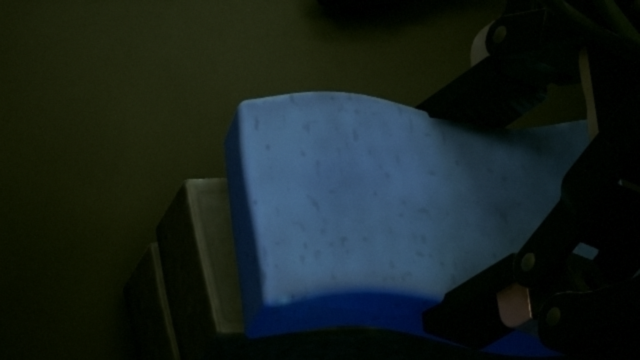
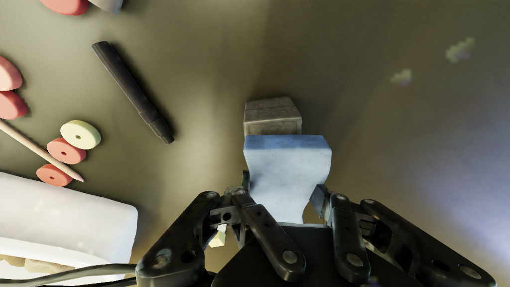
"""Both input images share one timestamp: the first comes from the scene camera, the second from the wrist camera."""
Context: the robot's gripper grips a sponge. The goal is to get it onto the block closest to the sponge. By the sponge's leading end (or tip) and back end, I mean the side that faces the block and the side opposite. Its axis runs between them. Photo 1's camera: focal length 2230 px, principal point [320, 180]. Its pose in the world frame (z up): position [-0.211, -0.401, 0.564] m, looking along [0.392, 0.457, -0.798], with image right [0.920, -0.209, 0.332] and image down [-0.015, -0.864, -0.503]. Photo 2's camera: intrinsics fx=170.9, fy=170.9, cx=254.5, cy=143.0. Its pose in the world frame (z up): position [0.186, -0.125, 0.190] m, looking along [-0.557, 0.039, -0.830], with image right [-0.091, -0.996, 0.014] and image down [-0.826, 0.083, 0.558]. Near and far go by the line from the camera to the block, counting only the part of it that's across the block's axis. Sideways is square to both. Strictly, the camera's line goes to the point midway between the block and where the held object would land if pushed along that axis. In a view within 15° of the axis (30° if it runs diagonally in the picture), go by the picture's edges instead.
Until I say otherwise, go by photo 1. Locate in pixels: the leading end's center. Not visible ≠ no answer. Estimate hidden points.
[422, 245]

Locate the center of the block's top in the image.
[409, 250]

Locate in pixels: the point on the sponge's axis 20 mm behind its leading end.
[444, 209]

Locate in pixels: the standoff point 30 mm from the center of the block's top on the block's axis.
[449, 197]

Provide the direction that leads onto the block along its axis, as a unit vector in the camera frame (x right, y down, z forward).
[-0.33, 0.50, 0.80]

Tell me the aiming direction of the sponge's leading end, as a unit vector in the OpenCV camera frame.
[-0.26, 0.52, 0.81]

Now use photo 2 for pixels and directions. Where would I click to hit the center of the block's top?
[274, 173]

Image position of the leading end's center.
[277, 178]

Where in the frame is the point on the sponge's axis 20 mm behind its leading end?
[279, 195]

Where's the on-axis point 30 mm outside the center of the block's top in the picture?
[278, 197]

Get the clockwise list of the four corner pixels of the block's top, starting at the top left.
[242, 121], [302, 115], [296, 209], [255, 211]

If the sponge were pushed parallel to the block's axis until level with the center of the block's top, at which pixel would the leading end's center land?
[276, 173]

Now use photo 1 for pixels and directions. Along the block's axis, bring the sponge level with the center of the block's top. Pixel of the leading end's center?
[412, 258]

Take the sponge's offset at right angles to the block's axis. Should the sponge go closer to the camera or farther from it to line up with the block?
Farther

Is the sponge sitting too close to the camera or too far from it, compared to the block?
Too close

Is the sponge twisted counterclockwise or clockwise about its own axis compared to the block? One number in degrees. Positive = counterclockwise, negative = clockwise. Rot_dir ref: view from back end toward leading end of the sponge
-9

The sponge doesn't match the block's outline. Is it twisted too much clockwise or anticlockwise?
clockwise

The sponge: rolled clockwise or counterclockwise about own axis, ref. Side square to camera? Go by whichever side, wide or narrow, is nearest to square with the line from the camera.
Counterclockwise

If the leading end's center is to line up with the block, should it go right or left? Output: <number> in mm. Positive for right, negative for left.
-2.1

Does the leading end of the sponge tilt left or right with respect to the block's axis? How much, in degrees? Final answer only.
Right, 4 deg

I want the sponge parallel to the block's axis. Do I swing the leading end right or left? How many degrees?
Left, 4 deg
